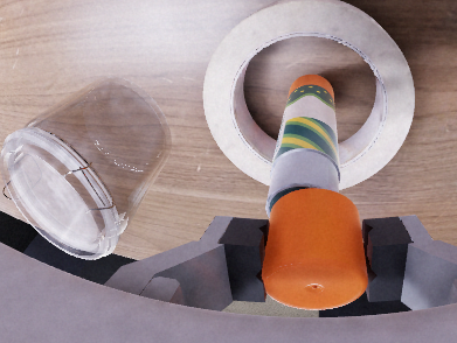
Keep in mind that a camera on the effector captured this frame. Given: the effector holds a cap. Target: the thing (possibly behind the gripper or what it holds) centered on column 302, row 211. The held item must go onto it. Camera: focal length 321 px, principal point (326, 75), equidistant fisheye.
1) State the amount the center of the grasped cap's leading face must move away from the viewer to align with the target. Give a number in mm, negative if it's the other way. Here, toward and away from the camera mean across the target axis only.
+4.7
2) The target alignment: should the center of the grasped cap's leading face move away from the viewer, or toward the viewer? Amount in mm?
Away, 4.7 mm
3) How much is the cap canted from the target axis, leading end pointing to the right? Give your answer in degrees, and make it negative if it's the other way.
-1
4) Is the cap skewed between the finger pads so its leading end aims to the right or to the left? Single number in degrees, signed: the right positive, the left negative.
0
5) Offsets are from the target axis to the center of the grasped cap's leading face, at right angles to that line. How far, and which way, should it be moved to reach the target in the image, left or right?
3.8 mm left
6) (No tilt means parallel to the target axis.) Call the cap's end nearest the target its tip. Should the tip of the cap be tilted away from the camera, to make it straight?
Yes
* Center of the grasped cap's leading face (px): (314, 220)
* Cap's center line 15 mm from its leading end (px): (314, 260)
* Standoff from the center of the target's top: 8.2 mm
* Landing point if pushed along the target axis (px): (315, 202)
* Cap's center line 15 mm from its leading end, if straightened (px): (313, 259)
